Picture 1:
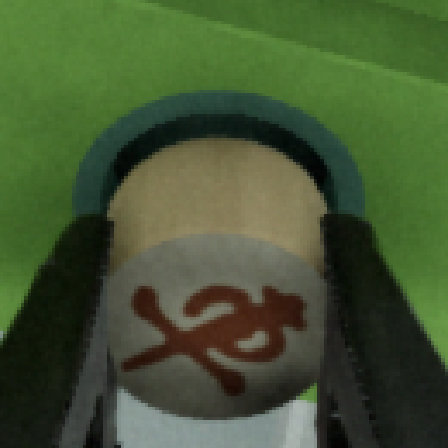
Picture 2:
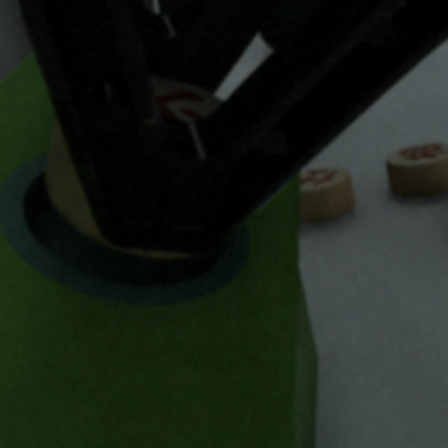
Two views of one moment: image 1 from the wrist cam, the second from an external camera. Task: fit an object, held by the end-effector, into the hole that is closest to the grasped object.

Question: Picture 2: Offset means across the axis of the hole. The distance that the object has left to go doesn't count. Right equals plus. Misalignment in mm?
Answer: 0.9 mm
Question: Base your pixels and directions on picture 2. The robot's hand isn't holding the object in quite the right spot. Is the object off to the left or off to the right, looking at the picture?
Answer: It's off to the right.
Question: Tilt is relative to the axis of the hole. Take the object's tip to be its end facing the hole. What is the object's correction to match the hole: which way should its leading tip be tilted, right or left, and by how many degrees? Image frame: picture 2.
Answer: Right, 3 degrees
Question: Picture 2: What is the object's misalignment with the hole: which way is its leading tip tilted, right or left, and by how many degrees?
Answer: Left, 3 degrees
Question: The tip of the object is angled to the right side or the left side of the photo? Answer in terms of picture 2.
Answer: It is angled to the left side.
